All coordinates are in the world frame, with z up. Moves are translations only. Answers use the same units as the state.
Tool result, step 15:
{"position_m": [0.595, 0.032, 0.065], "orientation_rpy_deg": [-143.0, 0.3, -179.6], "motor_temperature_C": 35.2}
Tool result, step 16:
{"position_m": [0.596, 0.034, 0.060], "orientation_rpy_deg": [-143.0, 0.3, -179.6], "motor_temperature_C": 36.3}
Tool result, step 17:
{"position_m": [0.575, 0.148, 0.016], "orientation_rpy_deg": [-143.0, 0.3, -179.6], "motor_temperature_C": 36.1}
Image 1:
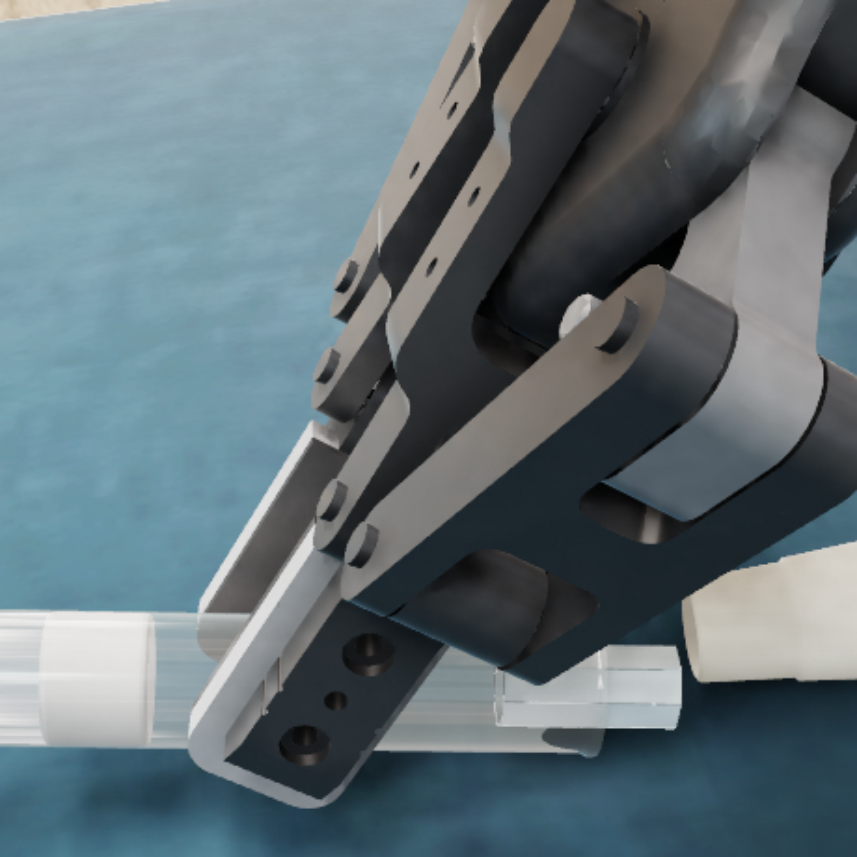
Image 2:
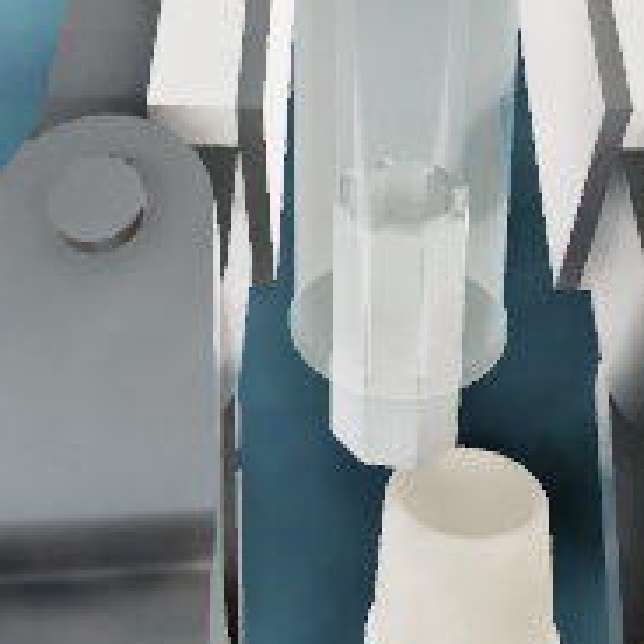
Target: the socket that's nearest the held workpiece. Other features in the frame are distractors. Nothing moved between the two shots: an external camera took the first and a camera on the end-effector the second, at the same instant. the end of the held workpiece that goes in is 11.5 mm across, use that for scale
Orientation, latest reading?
[-143.0, 0.3, -179.6]
